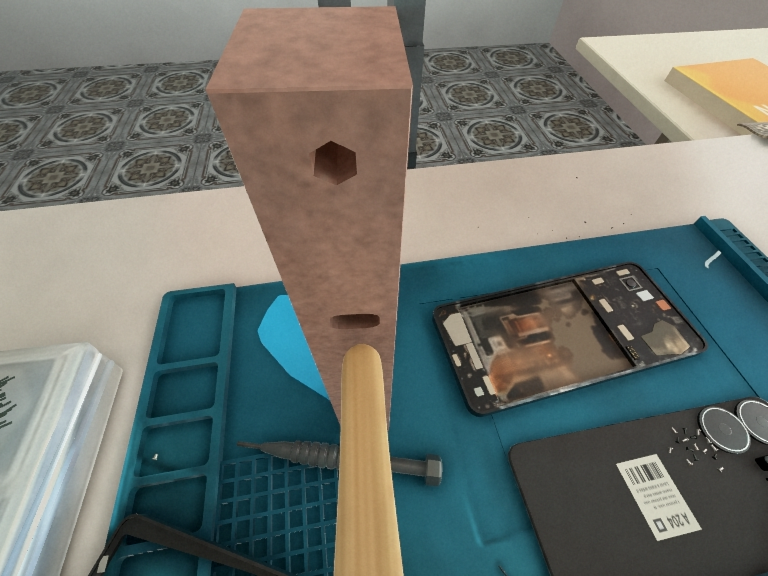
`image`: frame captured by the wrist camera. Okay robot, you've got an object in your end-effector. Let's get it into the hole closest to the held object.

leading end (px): (361, 346)
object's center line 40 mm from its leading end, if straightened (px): (366, 531)
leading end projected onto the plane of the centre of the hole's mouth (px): (360, 326)

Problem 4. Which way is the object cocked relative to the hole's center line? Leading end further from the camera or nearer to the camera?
further

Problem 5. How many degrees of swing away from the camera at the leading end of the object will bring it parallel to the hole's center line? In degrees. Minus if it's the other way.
-8

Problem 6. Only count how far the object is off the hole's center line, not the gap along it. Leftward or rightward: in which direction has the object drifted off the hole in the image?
Rightward

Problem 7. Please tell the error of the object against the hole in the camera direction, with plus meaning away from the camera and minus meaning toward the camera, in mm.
+3.0 mm
